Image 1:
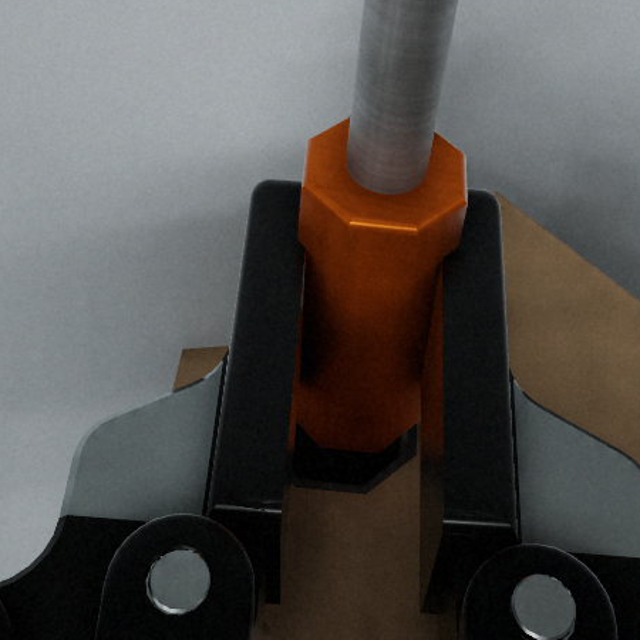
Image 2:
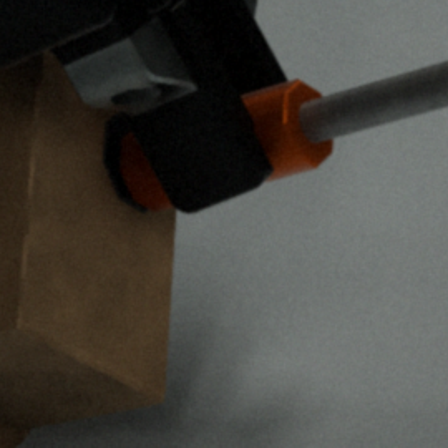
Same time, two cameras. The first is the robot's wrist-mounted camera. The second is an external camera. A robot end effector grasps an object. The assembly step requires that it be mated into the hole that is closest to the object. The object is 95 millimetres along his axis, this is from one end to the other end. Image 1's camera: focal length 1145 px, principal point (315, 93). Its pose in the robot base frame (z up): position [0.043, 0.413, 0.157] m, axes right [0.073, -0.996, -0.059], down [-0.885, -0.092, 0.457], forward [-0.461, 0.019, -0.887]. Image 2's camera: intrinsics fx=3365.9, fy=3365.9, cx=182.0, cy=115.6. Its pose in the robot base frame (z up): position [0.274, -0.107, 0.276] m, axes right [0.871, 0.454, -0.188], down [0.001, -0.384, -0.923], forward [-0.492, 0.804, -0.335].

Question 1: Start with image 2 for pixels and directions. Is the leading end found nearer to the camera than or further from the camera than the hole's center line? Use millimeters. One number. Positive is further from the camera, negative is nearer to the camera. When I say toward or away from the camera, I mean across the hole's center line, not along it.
-1
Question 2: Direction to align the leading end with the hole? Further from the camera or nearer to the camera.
Further
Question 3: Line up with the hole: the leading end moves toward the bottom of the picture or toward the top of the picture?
Up
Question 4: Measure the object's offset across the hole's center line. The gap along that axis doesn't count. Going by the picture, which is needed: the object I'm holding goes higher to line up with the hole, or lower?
higher
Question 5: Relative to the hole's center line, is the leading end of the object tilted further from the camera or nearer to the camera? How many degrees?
Further, 1°
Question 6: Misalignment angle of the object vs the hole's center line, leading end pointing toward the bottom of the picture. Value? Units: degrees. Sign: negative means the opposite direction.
2
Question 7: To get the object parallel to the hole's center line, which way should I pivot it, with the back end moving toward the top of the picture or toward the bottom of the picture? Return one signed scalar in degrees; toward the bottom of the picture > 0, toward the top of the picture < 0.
2
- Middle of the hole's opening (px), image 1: (335, 417)
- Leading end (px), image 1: (352, 395)
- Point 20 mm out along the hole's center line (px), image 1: (348, 311)
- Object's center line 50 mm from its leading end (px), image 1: (397, 87)
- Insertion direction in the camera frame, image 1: [-0.06, 0.76, 0.64]
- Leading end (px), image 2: (142, 169)
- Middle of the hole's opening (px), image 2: (134, 160)
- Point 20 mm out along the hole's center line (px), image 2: (218, 139)
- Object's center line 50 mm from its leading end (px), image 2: (355, 109)
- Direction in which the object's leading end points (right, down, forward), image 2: [-0.79, 0.23, 0.57]
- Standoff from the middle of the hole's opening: 2 mm
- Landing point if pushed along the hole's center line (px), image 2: (133, 172)
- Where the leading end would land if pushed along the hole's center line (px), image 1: (350, 406)
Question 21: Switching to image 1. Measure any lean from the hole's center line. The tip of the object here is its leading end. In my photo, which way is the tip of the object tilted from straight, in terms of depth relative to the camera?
Away from the camera
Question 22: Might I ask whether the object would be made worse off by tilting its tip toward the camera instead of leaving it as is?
No
